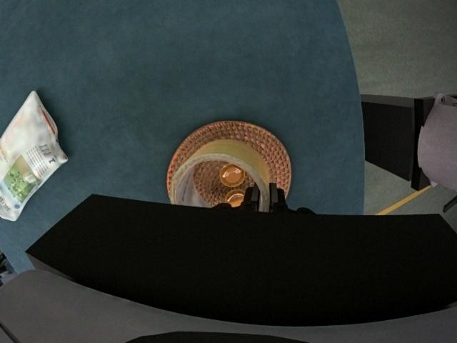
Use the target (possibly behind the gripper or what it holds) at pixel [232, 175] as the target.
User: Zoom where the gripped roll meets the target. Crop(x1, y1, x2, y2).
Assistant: crop(130, 90, 270, 230)
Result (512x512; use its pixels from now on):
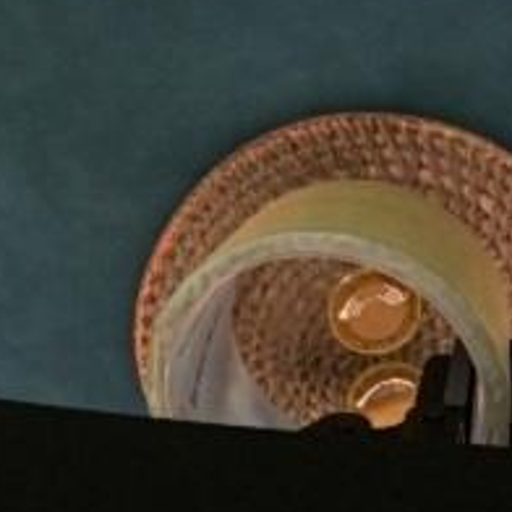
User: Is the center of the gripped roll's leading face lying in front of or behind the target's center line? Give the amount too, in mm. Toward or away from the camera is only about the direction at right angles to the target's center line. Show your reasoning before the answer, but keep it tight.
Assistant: Leading end at (357, 328), target at (376, 313)
Gap along the axis ≈ 20.1 mm
Pushed straight on, it lands at (350, 305)
Its miss has a component of 16.4 px toward the viewer
Scale that way ≈ 2.93 px/mm
Offset = 16.4 / 2.93 = 5.6 mm
Final answer: In front, 5.6 mm
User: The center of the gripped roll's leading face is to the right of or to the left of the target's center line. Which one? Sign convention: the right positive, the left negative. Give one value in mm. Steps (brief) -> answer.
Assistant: Leading end at (357, 328), target at (376, 313)
Gap along the axis ≈ 20.1 mm
Pushed straight on, it lands at (350, 305)
Its miss has a component of 21.8 px to the left
Scale that way ≈ 3.13 px/mm
Offset = 21.8 / 3.13 = 7.0 mm
Final answer: -7.0
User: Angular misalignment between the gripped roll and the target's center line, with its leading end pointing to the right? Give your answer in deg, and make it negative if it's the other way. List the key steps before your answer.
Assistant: Leading end at (357, 328)
50 mm back along its center line: (322, 407)
If it were straight, that would be at (381, 401)
The difference has a component of 57.4 px to the left
At about 4.19 px/mm, that's 57.4 / 4.19 = 13.7 mm
Its tail end leans asin(13.7 / 50) = 16° that way, so its leading end points to the right
Final answer: 16
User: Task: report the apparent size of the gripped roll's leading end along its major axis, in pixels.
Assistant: 300 px
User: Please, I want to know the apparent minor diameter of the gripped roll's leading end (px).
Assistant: 273 px
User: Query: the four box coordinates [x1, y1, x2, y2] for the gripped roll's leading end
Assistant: [213, 180, 509, 457]
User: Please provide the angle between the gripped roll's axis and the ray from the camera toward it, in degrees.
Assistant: 25°
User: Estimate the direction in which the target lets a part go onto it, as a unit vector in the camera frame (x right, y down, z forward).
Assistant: [-0.12, -0.32, 0.94]
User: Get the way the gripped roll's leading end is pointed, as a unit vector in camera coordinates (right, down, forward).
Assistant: [0.16, -0.35, 0.92]
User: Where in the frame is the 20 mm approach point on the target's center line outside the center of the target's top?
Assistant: (385, 336)
